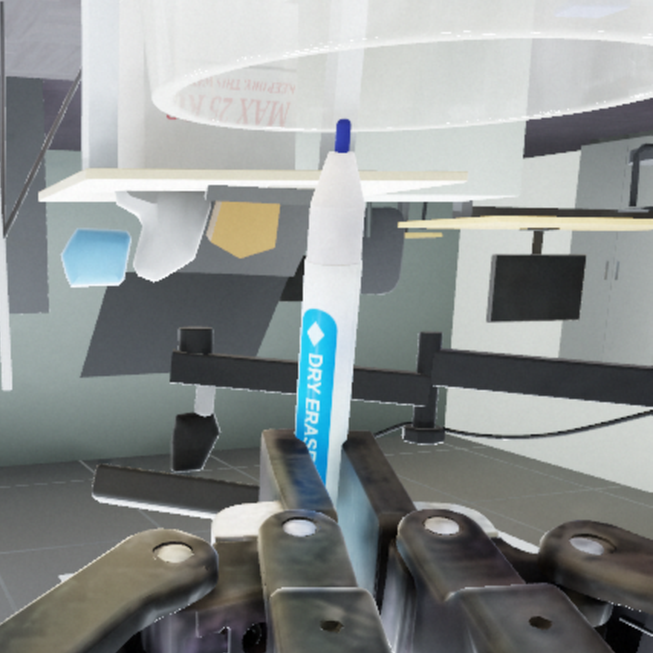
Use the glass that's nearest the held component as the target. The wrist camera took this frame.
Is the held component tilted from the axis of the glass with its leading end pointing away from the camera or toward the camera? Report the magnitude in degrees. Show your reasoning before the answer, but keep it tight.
If it were straight, the held component would be seen about 82° from end-on
It's seen about 94° from end-on
Its tail end leans 94 - 82 = 12° away from the camera, so its leading end points toward the camera
Answer: Toward, 12°
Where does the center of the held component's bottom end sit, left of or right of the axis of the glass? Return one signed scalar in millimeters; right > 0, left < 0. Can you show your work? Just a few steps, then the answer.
Leading end at (344, 118), glass at (414, 97)
Gap along the axis ≈ 1.7 mm
Pushed straight in, it lands at (344, 106)
Its miss has a component of 69.9 px left
Scale that way ≈ 6.74 px/mm
Offset = 69.9 / 6.74 = 10.4 mm
Answer: -10.4
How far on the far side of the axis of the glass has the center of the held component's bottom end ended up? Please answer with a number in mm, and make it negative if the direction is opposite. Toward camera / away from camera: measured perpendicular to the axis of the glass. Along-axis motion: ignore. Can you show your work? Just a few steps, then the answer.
Leading end at (344, 118), glass at (414, 97)
Gap along the axis ≈ 1.7 mm
Pushed straight in, it lands at (344, 106)
Its miss has a component of 5.7 px away from the camera
Scale that way ≈ 1.04 px/mm
Offset = 5.7 / 1.04 = 5.5 mm
Answer: 5.5
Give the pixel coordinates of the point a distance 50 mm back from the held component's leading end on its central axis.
(322, 414)
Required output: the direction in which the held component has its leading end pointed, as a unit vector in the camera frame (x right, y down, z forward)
[-0.01, -0.90, -0.44]
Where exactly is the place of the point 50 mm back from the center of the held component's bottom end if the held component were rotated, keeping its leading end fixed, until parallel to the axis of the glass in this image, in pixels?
(335, 430)
